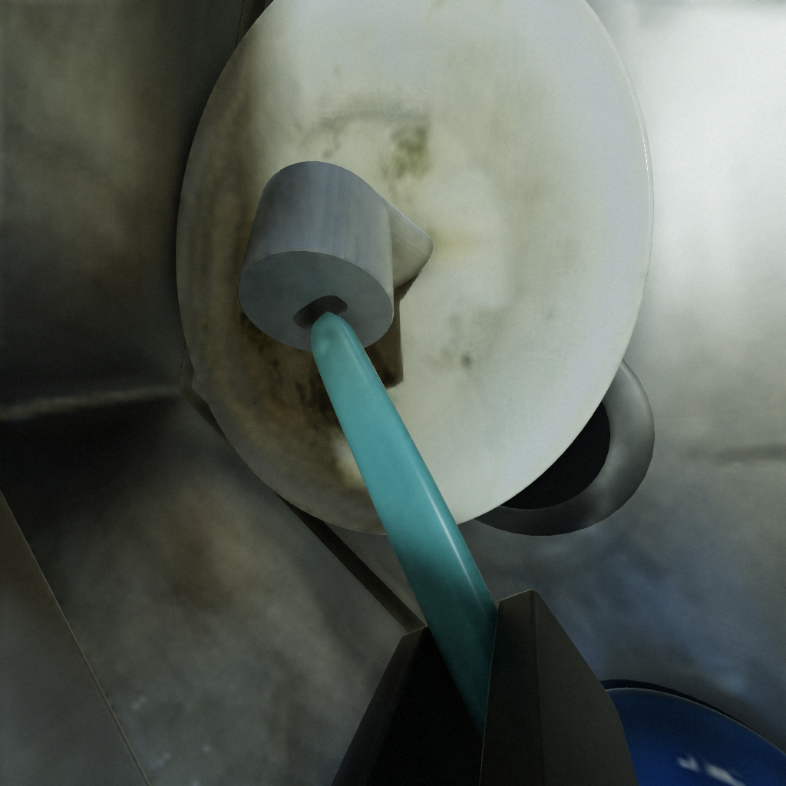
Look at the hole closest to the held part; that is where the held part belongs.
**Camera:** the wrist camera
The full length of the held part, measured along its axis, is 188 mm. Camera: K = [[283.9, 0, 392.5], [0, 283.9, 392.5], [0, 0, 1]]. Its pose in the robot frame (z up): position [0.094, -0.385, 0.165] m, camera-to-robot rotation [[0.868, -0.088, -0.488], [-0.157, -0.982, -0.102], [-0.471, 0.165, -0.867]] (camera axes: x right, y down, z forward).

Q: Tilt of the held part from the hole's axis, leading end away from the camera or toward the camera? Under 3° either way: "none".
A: away
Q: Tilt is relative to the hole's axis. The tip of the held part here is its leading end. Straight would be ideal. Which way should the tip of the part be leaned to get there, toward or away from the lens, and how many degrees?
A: Toward the lens, 9.2°
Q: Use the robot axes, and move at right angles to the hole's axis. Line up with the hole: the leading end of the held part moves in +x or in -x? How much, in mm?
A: -x, 0.8 mm
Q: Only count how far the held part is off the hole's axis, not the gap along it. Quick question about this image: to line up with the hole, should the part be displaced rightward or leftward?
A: It should be displaced leftward.
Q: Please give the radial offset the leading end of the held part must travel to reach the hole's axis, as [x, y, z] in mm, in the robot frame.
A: [-0.8, 0.0, 0.2]
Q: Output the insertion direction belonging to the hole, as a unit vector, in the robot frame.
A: [-0.14, 0.86, -0.50]
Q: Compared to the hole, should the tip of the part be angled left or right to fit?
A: Right.
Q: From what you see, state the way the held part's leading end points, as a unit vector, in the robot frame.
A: [-0.50, 0.82, -0.28]
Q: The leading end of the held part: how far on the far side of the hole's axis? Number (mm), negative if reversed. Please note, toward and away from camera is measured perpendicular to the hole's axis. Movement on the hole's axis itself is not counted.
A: -0.5
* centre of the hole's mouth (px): [319, 314]
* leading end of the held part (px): [321, 319]
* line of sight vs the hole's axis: 51.1°
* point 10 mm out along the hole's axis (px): [317, 341]
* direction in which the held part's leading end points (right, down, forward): [-0.43, -0.81, 0.40]
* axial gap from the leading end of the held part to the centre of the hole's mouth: 2.4 mm
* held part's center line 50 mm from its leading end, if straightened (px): [304, 491]
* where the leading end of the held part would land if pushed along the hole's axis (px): [322, 313]
